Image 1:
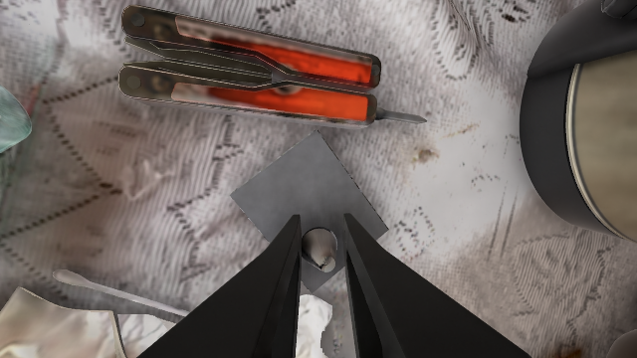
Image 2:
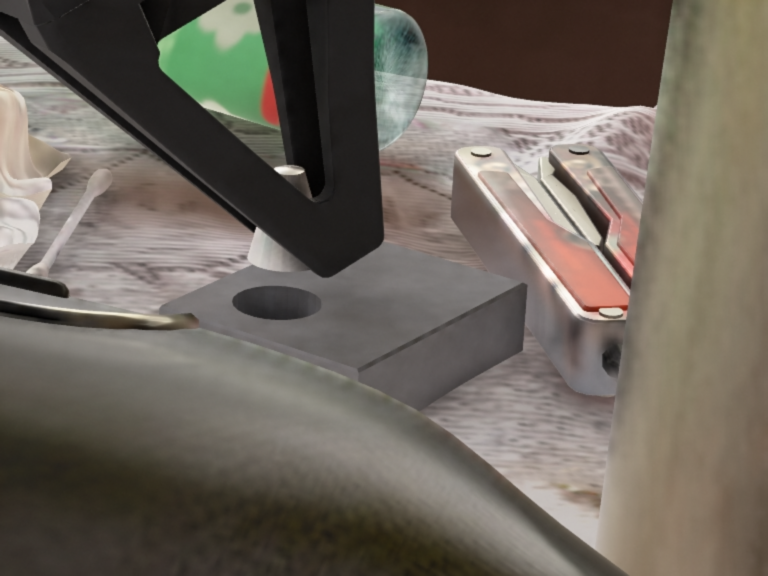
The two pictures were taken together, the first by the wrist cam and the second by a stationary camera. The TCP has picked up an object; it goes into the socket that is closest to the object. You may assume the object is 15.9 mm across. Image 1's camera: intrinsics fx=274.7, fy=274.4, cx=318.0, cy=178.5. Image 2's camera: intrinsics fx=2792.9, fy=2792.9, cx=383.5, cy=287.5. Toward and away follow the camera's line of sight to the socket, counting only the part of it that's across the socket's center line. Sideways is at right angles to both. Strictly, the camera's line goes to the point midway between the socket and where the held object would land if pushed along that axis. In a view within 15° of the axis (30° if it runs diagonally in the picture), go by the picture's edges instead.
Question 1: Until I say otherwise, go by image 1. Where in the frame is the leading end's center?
(318, 246)
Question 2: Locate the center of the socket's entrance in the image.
(318, 245)
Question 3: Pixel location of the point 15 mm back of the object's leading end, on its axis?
(325, 260)
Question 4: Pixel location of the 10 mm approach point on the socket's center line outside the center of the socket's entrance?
(323, 253)
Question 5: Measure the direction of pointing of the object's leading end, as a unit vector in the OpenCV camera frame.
[-0.19, -0.11, 0.97]
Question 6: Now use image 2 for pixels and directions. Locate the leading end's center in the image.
(288, 258)
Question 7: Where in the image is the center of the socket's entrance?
(277, 302)
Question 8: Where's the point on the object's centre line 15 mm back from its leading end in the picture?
(288, 186)
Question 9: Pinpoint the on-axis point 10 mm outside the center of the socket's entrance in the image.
(279, 255)
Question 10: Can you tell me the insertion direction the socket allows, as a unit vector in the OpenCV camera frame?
[-0.05, 0.93, 0.37]
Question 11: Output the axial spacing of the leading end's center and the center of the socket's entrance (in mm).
8.4 mm
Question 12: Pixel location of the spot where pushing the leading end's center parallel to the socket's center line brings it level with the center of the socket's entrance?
(286, 298)
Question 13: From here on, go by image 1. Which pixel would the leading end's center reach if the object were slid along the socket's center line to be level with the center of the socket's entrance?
(314, 240)
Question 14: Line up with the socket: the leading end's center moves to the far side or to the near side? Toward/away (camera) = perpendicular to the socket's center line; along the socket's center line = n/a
Far side
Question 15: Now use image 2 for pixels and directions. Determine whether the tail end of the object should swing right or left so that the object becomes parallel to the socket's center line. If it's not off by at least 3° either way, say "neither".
neither
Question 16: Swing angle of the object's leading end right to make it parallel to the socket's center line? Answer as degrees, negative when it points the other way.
-2
